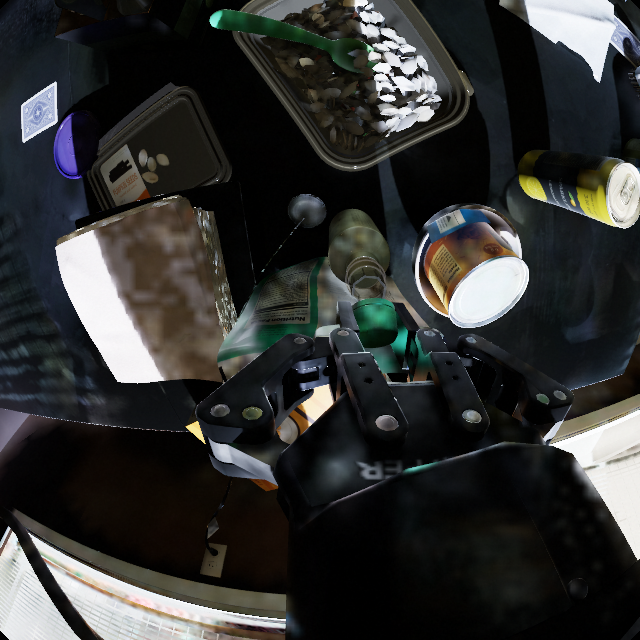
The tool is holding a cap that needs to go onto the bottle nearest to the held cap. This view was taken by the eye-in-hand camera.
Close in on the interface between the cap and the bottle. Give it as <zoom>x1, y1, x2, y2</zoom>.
<zoom>320, 260, 420, 360</zoom>
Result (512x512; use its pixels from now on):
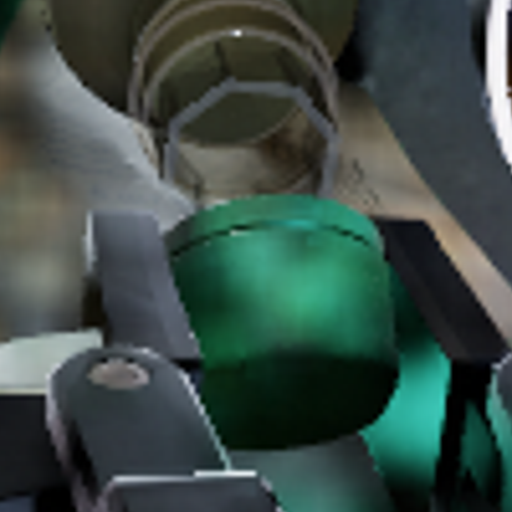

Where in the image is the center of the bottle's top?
(250, 163)

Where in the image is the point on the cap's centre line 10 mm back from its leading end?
(273, 340)

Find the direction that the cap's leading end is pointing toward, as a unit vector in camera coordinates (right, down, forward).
[0.00, -0.88, 0.48]

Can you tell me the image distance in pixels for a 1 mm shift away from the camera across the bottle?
8.2

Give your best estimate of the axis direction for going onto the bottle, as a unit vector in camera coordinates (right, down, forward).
[0.04, -0.49, 0.87]

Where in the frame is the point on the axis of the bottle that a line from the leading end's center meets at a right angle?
(262, 208)

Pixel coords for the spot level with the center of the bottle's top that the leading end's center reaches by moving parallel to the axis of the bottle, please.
(254, 209)

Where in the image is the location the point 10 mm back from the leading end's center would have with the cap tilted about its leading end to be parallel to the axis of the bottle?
(276, 302)

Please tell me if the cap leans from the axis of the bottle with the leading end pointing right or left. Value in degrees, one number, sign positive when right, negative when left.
7

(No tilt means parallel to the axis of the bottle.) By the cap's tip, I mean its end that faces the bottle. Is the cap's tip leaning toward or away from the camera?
It's leaning toward the camera.

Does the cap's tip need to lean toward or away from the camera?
It needs to lean away from the camera.

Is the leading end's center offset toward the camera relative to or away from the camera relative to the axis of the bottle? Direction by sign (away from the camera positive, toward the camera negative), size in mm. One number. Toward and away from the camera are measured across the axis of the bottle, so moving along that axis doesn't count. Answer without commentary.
5.7

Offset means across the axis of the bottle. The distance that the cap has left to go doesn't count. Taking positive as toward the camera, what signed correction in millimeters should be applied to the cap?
+5.7 mm
